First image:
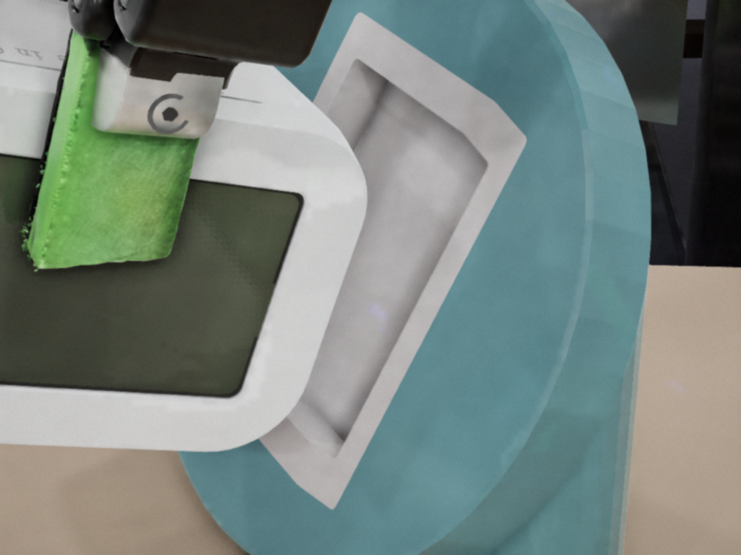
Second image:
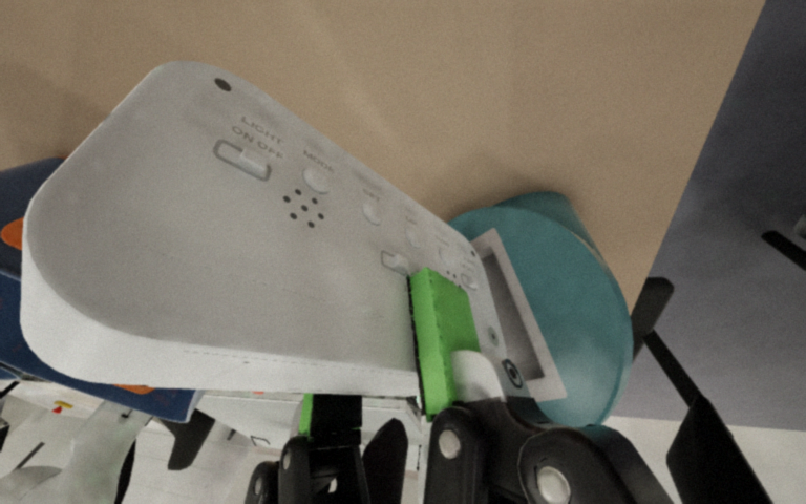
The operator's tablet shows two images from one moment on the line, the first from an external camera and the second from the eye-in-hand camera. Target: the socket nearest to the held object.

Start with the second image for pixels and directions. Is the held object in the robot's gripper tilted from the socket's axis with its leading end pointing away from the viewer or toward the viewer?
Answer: away

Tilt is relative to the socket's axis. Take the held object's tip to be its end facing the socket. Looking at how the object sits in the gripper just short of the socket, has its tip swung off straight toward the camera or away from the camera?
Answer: Its tip has swung 4° away from the camera.

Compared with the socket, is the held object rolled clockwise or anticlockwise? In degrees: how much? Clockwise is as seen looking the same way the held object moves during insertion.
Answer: 1° clockwise

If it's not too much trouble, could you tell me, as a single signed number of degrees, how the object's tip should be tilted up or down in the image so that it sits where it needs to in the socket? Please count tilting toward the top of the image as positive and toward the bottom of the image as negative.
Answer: +11°

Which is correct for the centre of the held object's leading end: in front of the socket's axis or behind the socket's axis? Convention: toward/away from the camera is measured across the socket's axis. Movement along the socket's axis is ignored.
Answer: behind

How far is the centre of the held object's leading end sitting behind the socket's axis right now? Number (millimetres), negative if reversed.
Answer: +2.1

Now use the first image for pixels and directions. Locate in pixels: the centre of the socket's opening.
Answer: (344, 255)

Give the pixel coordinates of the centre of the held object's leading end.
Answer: (294, 250)

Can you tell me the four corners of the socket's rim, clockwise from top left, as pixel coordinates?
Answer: (356, 54), (493, 155), (332, 467), (217, 340)

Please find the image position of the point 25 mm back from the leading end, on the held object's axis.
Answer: (177, 237)

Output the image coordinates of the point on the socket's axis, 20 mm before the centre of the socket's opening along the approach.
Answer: (267, 235)

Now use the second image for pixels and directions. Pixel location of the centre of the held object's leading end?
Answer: (457, 319)

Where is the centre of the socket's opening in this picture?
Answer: (475, 319)

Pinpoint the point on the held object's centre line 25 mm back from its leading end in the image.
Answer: (427, 308)

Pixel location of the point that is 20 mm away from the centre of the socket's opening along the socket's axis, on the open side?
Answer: (453, 319)

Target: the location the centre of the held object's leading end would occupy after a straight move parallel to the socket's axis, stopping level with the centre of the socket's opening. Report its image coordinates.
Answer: (472, 319)

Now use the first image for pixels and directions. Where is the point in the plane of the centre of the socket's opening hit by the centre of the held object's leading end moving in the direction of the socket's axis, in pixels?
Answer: (347, 263)
